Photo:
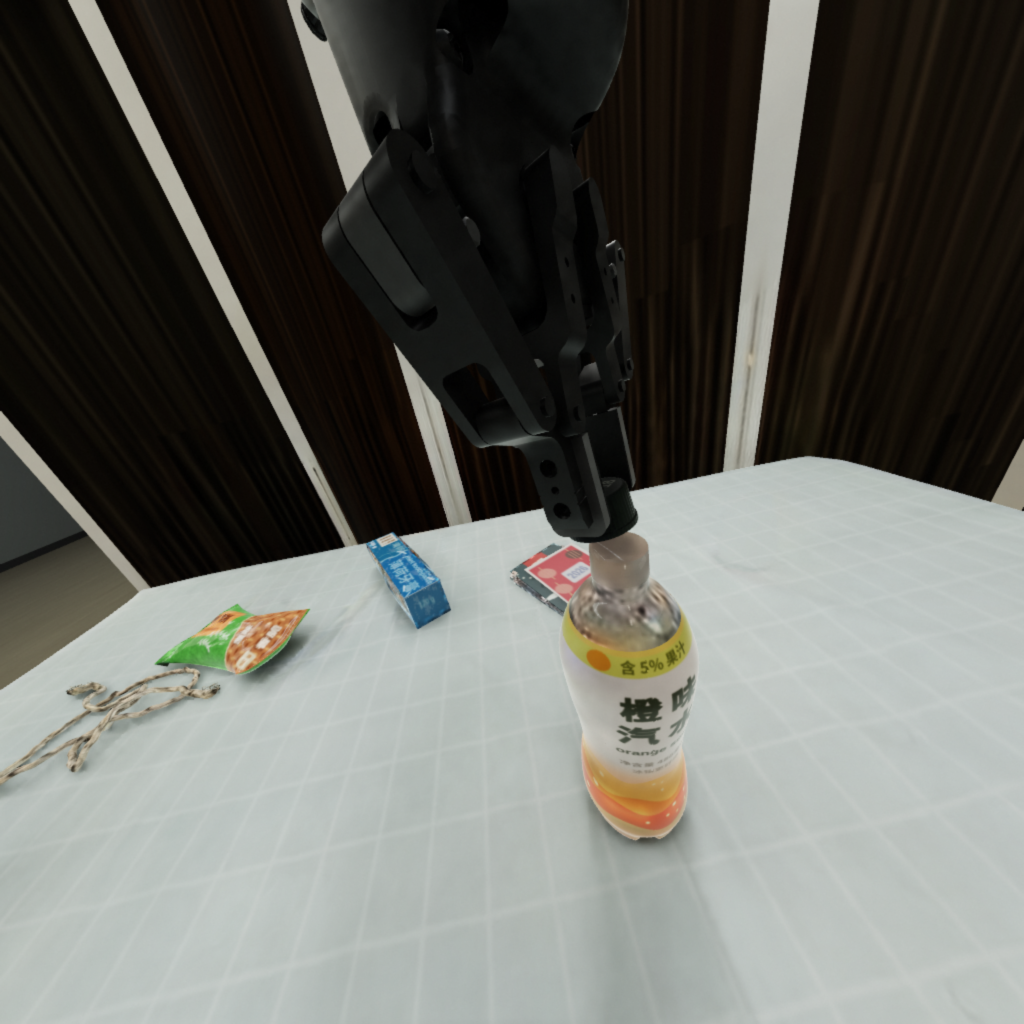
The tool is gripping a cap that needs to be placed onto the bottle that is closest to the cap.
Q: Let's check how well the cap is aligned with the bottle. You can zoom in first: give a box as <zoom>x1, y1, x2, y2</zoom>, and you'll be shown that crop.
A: <zoom>530, 470, 670, 610</zoom>
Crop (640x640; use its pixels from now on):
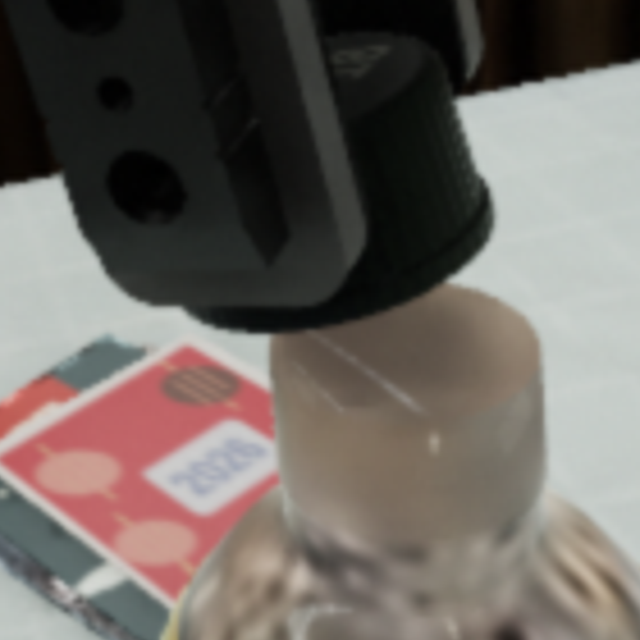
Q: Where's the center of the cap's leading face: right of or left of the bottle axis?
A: Left
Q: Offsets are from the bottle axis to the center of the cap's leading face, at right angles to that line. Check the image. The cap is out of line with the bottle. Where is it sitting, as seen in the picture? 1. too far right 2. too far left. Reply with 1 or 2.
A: 2
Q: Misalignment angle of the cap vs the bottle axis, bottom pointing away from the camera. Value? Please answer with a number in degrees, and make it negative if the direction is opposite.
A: -4
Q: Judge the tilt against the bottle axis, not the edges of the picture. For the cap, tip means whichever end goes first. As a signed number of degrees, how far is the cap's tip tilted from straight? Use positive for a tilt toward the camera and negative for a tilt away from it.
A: +4°
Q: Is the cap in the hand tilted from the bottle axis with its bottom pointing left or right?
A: Right
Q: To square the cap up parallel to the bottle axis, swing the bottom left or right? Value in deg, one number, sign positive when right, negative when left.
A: -11
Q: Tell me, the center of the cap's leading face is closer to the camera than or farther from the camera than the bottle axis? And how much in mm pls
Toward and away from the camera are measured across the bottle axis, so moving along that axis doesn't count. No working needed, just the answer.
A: 1.8 mm farther
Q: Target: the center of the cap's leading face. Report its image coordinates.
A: (328, 250)
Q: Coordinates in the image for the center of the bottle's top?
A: (400, 346)
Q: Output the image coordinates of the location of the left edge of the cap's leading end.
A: (173, 285)
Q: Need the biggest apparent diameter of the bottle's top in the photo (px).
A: 273
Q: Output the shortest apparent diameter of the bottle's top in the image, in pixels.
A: 145
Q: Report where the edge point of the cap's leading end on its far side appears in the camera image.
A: (329, 185)
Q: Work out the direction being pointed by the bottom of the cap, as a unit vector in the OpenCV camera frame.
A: [0.36, 0.88, 0.31]
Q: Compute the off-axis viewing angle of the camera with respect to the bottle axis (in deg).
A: 56
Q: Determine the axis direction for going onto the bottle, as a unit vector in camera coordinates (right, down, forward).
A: [0.19, 0.88, 0.43]
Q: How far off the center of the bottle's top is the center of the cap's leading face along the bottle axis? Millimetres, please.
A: 9.9 mm
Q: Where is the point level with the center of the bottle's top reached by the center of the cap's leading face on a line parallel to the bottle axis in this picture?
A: (335, 337)
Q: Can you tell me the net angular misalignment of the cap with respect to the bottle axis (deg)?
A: 12
